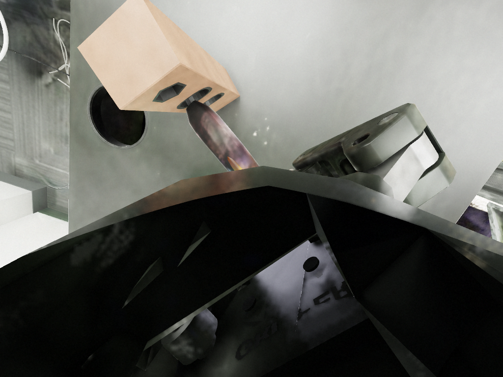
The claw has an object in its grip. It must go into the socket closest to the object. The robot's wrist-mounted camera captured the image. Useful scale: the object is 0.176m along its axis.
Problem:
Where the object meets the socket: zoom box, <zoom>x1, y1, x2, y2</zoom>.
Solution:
<zoom>120, 50, 270, 200</zoom>
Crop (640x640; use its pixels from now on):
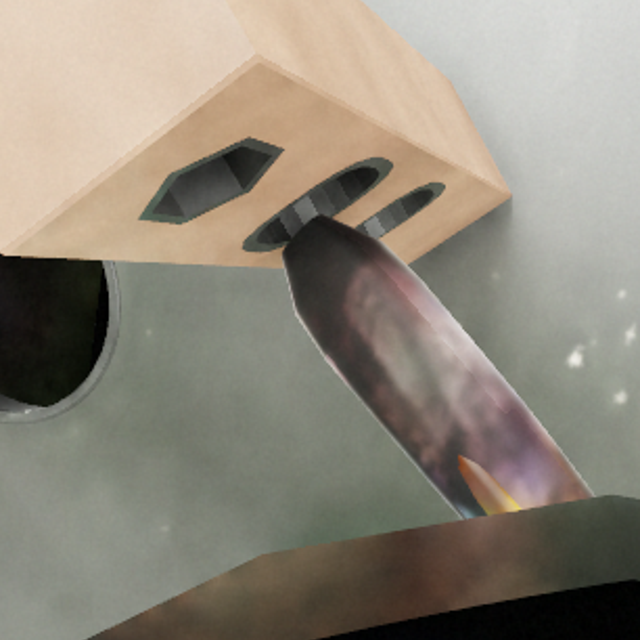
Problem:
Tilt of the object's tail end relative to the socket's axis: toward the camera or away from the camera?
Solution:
Toward
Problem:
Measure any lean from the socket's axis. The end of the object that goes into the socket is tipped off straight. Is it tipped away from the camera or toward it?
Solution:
away
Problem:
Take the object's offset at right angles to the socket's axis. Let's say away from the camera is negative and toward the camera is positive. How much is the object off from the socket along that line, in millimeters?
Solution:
-4 mm
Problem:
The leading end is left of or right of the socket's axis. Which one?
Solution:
Left
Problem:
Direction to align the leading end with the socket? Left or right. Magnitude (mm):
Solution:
4 mm right
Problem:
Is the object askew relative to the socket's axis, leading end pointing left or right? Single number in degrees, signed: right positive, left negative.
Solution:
-7.4
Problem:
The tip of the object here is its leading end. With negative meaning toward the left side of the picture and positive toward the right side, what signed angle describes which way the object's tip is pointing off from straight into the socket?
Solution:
-7.4°
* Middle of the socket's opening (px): (318, 206)
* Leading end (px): (306, 236)
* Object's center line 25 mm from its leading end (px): (394, 350)
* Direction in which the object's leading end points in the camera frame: [-0.62, -0.79, -0.04]
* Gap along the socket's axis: 2 mm
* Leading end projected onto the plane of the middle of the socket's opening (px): (299, 225)
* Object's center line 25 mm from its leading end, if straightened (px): (382, 364)
